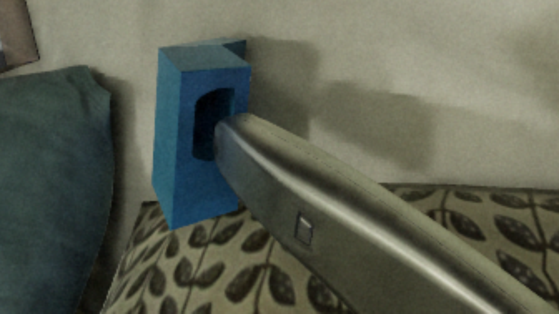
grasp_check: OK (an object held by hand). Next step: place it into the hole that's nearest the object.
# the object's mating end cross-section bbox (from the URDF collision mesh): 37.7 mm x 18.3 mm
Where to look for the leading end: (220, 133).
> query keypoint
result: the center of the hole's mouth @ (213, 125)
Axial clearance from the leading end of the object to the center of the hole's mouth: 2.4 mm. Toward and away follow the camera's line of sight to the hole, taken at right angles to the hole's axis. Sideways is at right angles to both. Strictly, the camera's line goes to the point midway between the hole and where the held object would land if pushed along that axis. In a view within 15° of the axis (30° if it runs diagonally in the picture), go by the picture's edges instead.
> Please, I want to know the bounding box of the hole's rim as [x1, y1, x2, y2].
[191, 87, 234, 161]

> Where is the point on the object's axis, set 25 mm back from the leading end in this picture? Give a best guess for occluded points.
(249, 158)

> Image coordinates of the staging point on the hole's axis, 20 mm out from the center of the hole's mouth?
(229, 144)

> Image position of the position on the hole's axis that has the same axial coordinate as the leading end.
(215, 127)

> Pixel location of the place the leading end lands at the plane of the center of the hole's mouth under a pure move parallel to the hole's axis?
(219, 131)

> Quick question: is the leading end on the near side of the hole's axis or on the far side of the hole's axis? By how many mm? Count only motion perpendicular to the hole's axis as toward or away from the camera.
5.0 mm to the far side

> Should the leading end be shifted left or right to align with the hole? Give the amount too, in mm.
0.4 mm left

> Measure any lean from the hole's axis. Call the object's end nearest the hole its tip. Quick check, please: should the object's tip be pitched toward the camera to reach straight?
No

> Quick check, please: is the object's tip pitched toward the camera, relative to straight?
Yes

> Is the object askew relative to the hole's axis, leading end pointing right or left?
Left
